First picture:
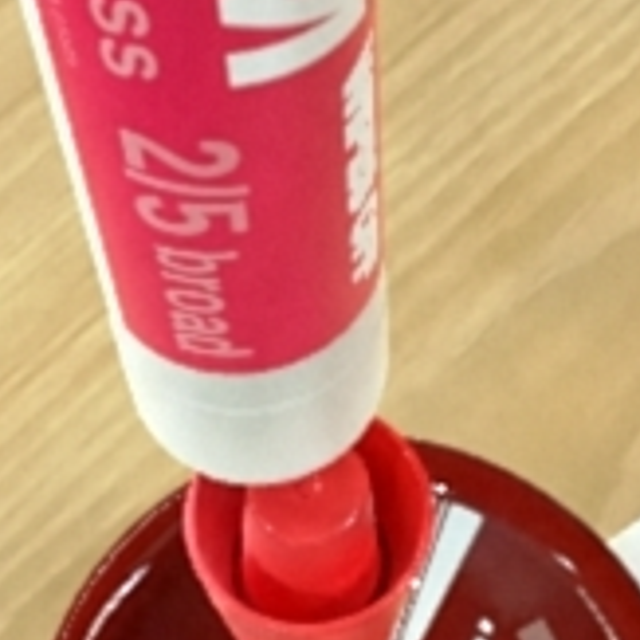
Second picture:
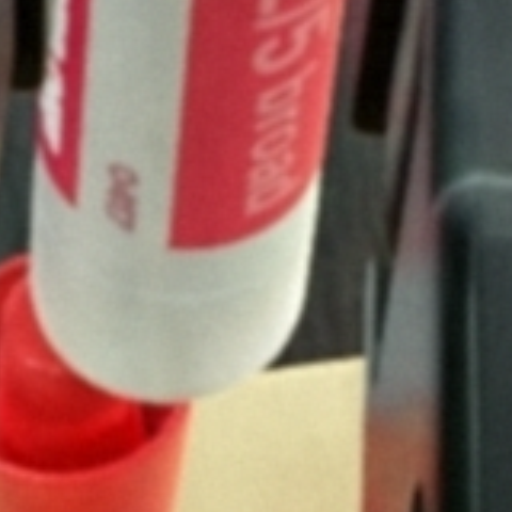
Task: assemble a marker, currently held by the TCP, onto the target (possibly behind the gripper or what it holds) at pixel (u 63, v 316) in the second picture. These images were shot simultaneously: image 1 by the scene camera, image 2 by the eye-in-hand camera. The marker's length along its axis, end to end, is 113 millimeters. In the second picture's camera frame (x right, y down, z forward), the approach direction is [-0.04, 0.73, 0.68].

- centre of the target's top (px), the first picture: (308, 487)
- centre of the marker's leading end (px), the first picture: (259, 370)
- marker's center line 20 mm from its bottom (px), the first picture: (237, 225)
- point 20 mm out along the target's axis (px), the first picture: (301, 379)
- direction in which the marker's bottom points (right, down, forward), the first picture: [0.04, 0.48, 0.88]
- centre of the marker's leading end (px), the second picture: (166, 288)
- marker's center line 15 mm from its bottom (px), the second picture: (178, 154)
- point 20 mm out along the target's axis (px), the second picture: (56, 136)
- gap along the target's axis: 6.2 mm
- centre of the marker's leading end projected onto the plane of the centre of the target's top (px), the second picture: (166, 342)
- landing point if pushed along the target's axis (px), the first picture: (263, 403)
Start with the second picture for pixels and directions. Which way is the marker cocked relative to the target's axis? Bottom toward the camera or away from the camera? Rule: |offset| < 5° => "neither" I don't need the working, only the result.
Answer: neither
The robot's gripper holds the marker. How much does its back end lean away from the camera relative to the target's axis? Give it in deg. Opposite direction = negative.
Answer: -1
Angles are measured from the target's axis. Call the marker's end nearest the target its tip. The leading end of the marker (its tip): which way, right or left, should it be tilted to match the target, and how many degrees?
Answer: Right, 3°
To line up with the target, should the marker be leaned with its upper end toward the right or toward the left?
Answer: Its upper end should be leaned toward the left.
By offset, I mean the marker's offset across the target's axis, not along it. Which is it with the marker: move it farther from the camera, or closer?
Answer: Move it farther from the camera, 2.3 mm.
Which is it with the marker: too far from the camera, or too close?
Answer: Too close to the camera, 2.3 mm.
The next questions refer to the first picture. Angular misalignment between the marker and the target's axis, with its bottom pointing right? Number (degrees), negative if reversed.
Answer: +1
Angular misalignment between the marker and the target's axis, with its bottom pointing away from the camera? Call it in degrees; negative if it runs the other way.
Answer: -3
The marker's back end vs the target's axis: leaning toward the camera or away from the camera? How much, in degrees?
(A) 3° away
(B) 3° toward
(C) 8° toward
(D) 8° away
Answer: A
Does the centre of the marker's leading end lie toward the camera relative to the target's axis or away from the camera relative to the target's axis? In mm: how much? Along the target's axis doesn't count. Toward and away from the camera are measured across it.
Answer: 6.9 mm away
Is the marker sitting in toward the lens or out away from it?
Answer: out
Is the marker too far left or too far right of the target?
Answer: left
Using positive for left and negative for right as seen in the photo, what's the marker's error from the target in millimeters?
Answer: +2.7 mm
